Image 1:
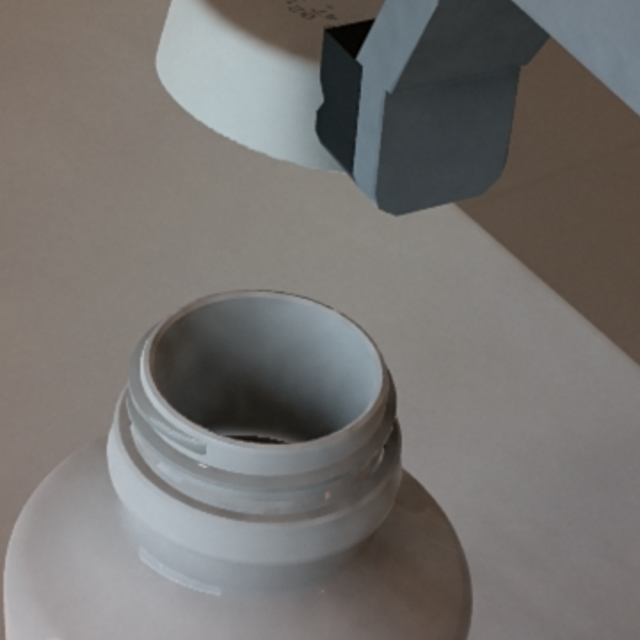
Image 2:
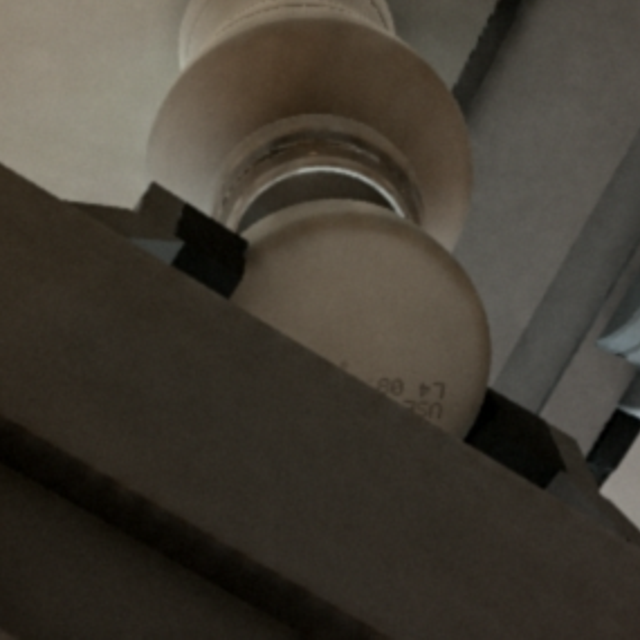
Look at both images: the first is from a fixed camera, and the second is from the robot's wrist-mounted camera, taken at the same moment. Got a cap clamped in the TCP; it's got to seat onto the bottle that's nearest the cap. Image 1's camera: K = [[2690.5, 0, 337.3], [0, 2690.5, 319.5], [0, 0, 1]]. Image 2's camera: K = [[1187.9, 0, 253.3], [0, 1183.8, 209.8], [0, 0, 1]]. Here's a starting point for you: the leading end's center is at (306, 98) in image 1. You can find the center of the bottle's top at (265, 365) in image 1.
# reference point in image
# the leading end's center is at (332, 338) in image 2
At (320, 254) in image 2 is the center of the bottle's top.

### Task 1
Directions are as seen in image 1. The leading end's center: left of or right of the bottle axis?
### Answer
Right

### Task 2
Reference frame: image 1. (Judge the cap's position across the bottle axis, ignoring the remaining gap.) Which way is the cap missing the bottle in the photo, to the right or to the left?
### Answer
It's missing it to the right.

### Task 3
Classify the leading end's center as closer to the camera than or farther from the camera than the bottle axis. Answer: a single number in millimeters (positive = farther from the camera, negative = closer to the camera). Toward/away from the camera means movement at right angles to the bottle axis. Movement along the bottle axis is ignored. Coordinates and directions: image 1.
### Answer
3.8

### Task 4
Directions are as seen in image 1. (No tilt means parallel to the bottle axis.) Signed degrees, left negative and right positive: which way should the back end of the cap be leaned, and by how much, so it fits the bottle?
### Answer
-8.3°

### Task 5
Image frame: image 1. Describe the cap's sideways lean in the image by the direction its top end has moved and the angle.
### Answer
Right, 8.3°

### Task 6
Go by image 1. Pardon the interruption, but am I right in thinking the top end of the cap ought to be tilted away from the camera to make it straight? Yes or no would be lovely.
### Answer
No

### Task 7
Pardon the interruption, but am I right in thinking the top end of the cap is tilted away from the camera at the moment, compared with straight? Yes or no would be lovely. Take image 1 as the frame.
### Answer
Yes
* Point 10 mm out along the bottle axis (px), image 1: (272, 307)
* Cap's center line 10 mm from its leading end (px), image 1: (326, 26)
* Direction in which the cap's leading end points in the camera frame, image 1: [-0.26, 0.83, 0.49]
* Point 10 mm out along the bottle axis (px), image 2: (323, 276)
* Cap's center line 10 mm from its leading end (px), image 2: (342, 356)
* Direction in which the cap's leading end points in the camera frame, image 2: [-0.06, -0.13, 0.99]
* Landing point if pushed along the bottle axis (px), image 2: (315, 233)
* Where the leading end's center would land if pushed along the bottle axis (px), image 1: (275, 348)

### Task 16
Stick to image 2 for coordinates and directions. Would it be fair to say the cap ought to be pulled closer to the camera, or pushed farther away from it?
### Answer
pushed

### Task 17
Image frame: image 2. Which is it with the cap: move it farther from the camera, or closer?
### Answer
Move it farther from the camera, 3.9 mm.
